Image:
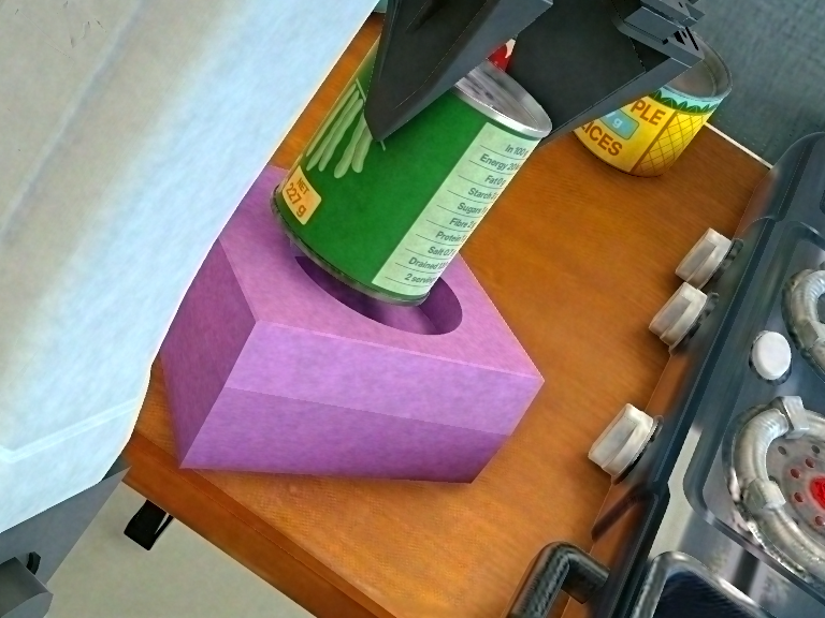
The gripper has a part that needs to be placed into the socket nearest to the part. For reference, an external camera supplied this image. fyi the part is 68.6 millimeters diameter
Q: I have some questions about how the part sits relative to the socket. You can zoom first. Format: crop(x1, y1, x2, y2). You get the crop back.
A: crop(40, 10, 460, 430)
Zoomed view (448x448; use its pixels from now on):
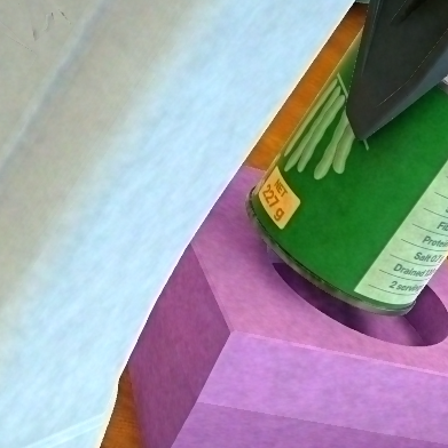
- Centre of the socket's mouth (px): (360, 283)
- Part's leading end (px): (329, 251)
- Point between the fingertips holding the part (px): (415, 143)
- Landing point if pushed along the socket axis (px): (322, 265)
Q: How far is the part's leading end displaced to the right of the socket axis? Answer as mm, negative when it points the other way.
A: -15
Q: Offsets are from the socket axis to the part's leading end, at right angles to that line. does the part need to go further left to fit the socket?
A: no
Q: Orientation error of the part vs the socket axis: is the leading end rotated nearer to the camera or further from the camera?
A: Nearer
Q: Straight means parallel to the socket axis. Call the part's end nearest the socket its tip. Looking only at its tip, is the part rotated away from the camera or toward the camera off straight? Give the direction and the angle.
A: Toward the camera, 3.1°
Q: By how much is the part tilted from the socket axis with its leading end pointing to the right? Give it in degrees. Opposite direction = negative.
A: -7.0
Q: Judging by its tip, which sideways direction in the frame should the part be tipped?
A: Right
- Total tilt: 7.6 deg
